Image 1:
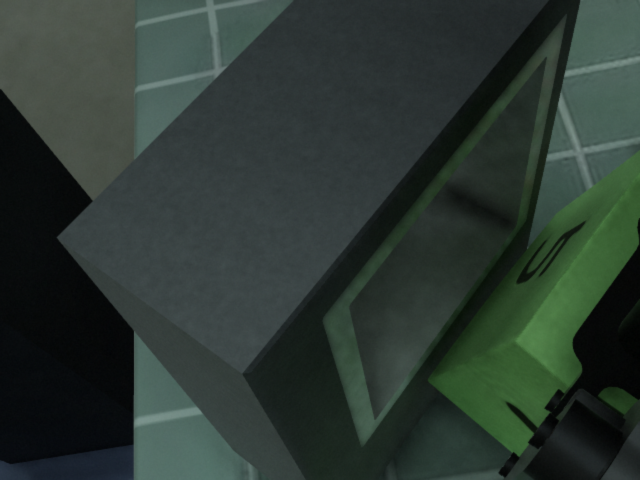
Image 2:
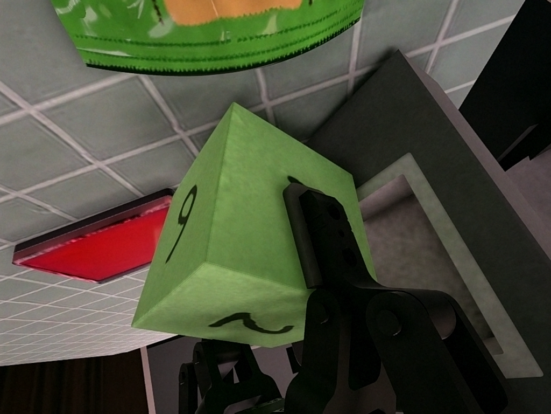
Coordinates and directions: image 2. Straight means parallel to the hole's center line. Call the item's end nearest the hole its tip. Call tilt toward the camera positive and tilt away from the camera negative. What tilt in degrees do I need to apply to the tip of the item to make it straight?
-2°
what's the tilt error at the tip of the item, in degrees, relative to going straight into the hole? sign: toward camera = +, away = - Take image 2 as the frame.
+2°
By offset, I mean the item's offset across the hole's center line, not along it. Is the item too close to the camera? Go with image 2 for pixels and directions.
No.
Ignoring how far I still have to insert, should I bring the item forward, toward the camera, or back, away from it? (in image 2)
I should bring it forward.
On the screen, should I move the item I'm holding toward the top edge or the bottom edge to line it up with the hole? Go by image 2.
bottom
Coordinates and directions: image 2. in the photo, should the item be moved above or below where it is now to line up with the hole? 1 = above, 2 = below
2
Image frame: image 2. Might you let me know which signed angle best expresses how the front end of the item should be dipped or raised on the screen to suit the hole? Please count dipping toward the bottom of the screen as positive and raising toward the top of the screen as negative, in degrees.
-19°
